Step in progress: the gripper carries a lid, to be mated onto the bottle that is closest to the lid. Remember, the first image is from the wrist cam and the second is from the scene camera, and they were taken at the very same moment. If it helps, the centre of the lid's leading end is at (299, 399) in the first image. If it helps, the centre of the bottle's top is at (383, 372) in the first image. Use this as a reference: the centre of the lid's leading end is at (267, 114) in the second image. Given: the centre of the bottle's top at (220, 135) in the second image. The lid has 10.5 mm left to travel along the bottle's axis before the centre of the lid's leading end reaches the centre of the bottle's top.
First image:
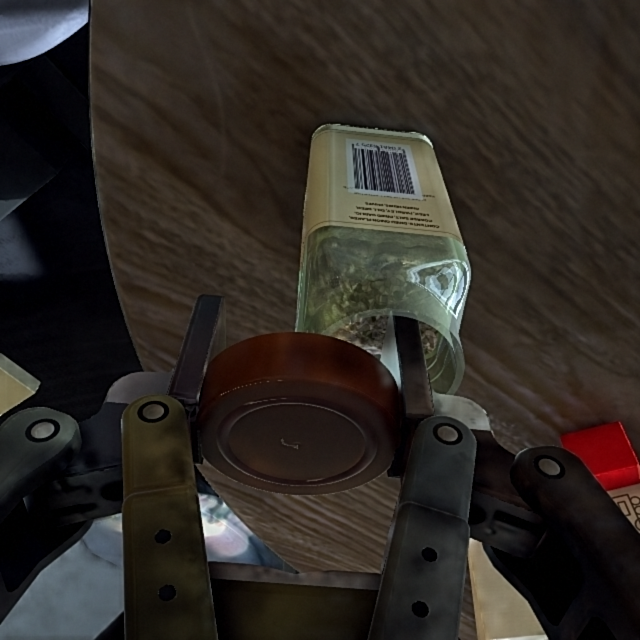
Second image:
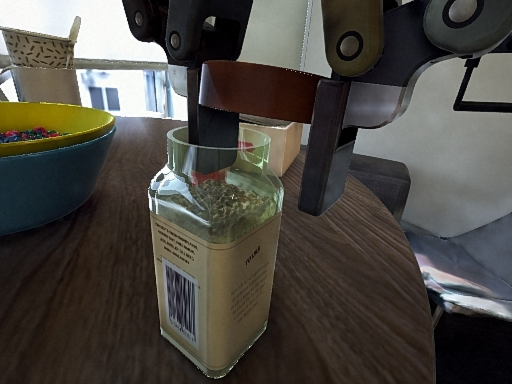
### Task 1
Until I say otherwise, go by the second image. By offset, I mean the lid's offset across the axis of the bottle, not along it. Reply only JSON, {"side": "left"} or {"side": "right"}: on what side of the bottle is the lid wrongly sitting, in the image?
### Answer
{"side": "right"}

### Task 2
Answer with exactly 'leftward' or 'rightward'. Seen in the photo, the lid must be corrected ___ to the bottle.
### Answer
leftward
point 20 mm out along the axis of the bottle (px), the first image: (390, 435)

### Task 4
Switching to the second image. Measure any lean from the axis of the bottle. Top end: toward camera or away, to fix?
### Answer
toward

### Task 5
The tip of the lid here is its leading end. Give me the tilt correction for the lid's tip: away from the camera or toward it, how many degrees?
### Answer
Away from the camera, 6.1°
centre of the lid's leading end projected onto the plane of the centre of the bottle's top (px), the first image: (301, 367)
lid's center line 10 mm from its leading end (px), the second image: (272, 82)
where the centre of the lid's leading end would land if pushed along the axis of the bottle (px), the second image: (264, 146)
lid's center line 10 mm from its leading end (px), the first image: (297, 436)
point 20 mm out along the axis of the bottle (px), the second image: (221, 78)

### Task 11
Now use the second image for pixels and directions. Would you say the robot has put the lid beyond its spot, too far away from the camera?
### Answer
No

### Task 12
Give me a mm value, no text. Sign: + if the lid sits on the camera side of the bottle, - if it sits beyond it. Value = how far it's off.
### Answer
12

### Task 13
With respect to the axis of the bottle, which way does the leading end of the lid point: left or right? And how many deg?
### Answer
4.7° left

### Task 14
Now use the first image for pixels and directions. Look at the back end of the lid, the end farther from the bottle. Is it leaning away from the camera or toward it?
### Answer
Away

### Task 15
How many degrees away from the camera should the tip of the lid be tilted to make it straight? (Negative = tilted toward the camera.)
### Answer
7.7°
